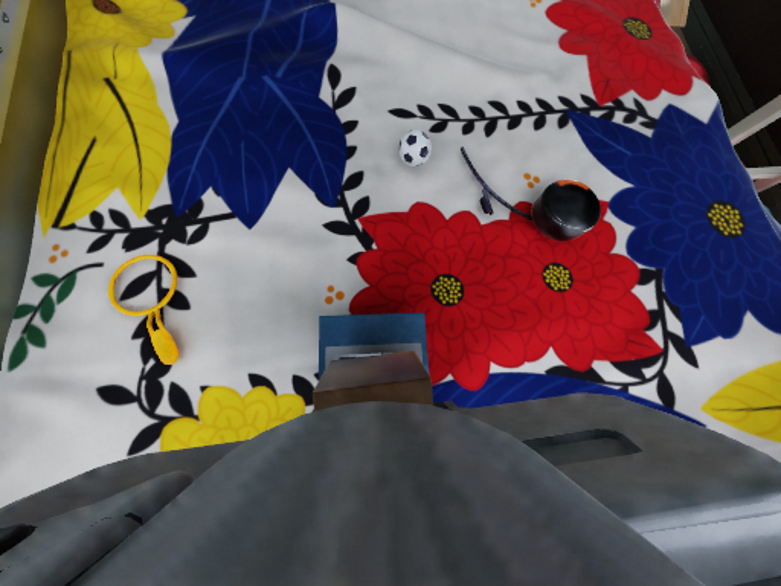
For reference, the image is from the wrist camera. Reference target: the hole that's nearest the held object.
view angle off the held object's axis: 22 deg
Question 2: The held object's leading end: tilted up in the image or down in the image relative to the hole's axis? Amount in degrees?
Hard to tell from this view: probably between 51 deg up and 3 deg up. A closer look or another angle would help.
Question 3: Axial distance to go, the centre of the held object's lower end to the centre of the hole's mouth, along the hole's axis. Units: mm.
Hard to tell when looking along the axis: about 7 to 30 mm. A look from the side would help.
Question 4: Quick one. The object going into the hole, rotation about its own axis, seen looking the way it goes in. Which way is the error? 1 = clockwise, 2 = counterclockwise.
2
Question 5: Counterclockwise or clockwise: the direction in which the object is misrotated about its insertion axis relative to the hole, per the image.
counterclockwise
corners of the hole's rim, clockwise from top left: (334,355), (413,351), (418,437), (334,443)
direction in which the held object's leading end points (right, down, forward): [-0.05, -0.03, 1.00]
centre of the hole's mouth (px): (375,395)
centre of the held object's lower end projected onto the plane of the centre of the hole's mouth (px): (377,395)
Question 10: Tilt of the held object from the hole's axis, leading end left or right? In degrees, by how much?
Hard to tell from this view: probably between 5 deg left and 43 deg right. I'd look again from closer, or from another side.
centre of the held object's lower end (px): (377,397)
